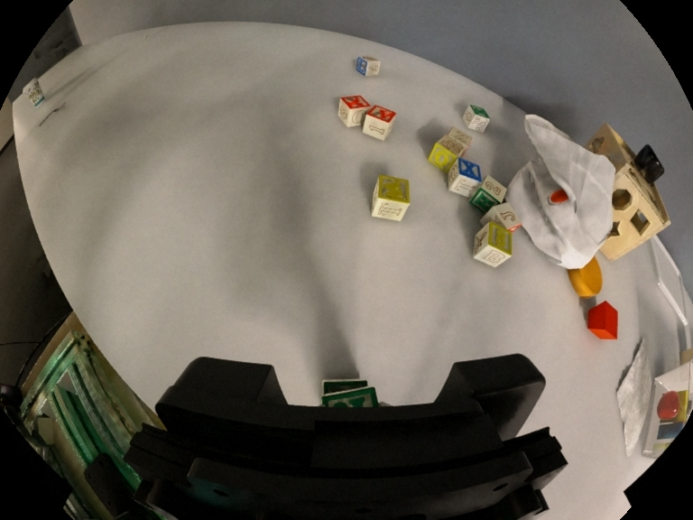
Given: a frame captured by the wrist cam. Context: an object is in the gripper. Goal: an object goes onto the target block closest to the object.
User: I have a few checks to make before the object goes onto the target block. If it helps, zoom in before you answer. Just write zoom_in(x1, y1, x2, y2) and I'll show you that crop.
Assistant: zoom_in(290, 350, 390, 450)
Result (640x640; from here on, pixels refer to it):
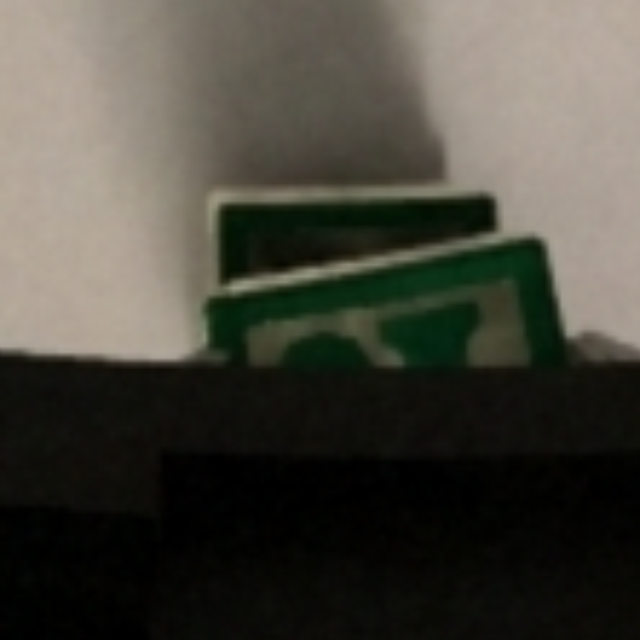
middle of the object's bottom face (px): (401, 395)
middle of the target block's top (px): (363, 337)
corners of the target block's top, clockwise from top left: (214, 201), (501, 191), (511, 463), (221, 478)
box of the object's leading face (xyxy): [228, 227, 576, 556]
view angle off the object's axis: 6.7 degrees
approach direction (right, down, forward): [-0.11, 0.41, 0.91]
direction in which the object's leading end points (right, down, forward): [0.01, 0.45, 0.89]
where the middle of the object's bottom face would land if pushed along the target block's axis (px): (397, 390)
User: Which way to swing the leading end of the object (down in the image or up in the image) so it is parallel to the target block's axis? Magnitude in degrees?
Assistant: Hard to tell from this view: somewhere between 26.0 degrees up and 2.0 degrees down. I'd look again from closer, or from another side.
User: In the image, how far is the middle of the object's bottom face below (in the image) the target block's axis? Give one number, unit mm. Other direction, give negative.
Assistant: 6
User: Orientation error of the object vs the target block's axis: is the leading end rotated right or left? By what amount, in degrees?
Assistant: Hard to tell from this view: somewhere between 10.0 degrees left and 18.0 degrees right. I'd look again from closer, or from another side.
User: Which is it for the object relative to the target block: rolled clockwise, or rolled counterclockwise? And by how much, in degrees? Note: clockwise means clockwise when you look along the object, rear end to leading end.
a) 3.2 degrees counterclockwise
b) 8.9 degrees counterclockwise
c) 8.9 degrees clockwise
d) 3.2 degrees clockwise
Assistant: b
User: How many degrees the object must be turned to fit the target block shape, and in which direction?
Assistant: 8.9° clockwise
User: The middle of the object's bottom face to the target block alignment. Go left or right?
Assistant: left
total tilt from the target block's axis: 7.6 degrees
